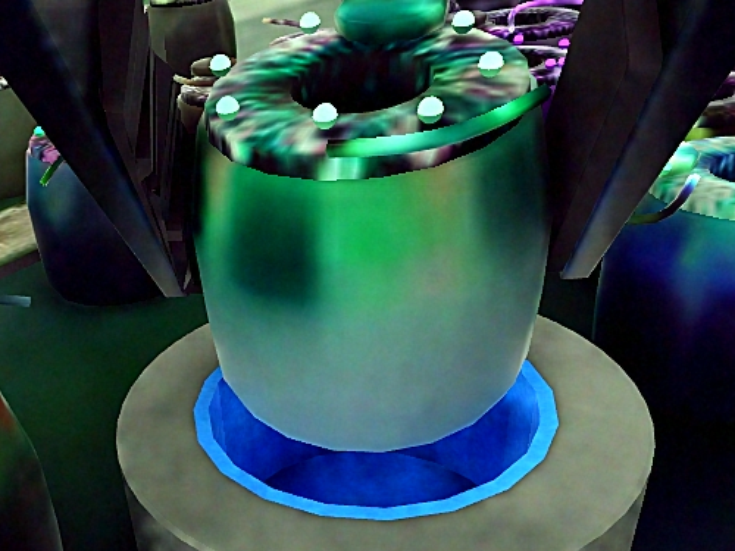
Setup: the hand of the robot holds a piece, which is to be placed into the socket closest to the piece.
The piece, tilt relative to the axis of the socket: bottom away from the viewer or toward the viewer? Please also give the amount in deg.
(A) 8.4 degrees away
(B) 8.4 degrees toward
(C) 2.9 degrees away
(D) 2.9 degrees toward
A
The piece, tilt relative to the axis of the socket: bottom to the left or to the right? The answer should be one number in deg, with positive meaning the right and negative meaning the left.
1.2
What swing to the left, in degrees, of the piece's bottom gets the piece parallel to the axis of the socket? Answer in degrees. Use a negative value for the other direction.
1.2
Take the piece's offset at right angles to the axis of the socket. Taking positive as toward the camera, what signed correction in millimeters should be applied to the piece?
+7.8 mm
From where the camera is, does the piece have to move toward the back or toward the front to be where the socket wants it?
front
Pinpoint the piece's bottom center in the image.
[367, 351]
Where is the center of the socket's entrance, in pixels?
[367, 400]
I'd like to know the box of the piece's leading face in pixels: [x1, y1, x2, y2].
[227, 270, 518, 454]
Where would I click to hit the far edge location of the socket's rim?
[368, 321]
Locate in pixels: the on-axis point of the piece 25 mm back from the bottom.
[364, 223]
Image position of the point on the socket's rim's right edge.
[539, 400]
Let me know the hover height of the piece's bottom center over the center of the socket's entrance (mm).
4.7
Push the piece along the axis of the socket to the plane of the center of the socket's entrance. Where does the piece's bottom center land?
[367, 375]
